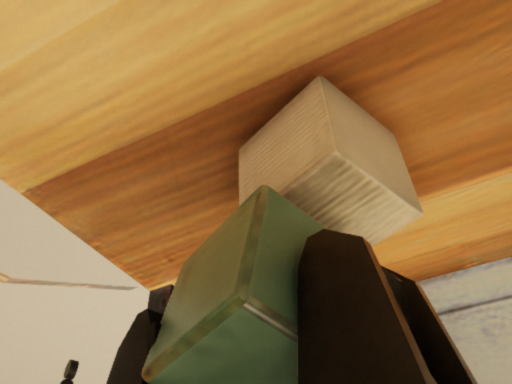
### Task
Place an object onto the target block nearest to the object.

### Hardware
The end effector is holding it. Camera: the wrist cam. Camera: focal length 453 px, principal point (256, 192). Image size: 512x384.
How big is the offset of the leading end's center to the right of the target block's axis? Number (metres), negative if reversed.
-0.0126

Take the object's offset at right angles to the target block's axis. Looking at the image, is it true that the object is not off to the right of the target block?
Yes

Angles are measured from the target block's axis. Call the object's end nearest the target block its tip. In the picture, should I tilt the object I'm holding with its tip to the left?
Yes

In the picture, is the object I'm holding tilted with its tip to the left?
No
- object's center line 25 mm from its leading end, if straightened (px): (286, 383)
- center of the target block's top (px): (331, 224)
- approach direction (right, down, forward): [-0.03, -0.72, 0.69]

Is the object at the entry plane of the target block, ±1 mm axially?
no

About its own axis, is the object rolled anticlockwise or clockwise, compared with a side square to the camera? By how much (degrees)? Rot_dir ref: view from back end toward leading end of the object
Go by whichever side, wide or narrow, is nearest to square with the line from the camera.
clockwise, 33 deg

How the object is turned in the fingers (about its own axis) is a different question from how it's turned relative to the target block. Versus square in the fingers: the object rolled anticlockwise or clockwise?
anticlockwise

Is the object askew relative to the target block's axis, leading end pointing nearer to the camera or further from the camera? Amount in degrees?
further, 13 deg

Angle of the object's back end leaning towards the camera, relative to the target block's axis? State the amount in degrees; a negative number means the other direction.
13
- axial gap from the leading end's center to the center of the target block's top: 0.0094 m

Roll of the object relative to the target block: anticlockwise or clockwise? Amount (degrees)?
anticlockwise, 4 deg
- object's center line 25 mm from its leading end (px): (261, 366)
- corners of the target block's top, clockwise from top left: (236, 232), (338, 153), (427, 216), (326, 277)
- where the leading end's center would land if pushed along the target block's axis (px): (274, 227)
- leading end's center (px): (277, 262)
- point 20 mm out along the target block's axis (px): (346, 304)
